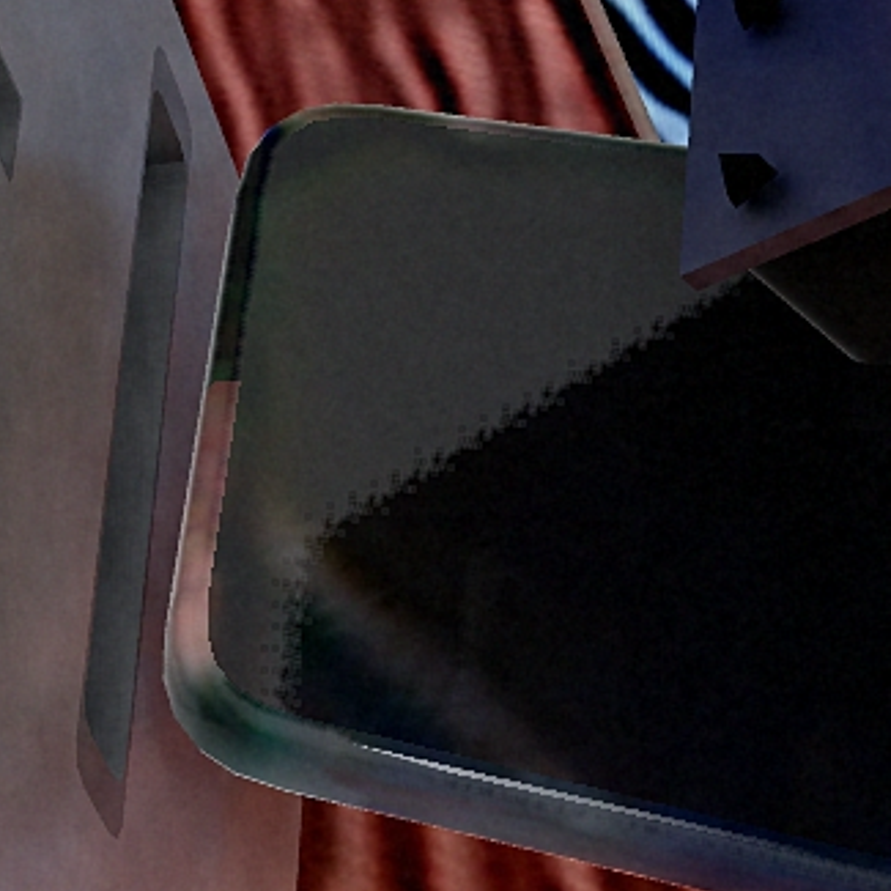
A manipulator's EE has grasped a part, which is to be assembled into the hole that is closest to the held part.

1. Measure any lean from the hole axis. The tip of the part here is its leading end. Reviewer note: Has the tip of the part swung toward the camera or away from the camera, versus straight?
The tip has swung 17° toward the camera.
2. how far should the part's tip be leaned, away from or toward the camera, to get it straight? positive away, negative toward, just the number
+17°
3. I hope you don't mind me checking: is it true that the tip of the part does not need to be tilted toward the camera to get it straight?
Yes
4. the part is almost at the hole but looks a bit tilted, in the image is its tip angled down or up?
its tip is angled up.
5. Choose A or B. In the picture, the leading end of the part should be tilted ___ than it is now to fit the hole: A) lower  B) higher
A
